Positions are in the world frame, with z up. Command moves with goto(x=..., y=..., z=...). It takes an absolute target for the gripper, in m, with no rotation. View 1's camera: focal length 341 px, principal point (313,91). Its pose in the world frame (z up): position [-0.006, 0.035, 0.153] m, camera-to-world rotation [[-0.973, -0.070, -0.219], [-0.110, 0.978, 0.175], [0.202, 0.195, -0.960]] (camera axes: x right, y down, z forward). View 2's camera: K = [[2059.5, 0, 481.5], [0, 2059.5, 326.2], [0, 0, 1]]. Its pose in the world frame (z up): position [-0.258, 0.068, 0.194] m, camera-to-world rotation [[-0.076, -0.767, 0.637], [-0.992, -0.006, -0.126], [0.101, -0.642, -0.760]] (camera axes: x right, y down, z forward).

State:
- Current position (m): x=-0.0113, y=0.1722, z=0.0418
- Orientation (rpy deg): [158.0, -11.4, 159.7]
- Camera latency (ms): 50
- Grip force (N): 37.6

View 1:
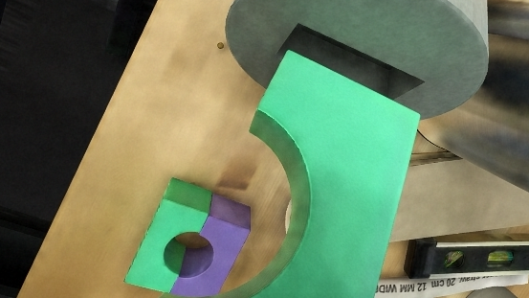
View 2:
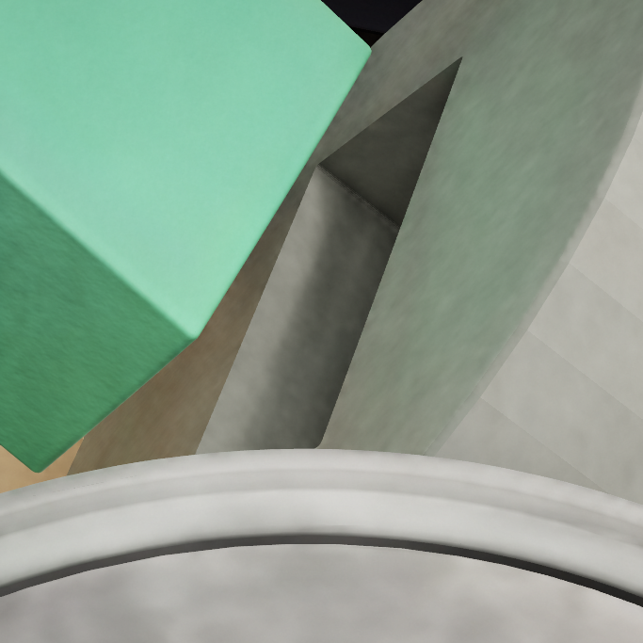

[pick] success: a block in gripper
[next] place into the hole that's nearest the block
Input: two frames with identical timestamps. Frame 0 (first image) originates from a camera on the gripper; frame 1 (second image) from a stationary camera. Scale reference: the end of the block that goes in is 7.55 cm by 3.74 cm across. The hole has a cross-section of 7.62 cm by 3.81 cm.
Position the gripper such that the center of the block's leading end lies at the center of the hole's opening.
goto(x=-0.0134, y=0.1582, z=0.0367)
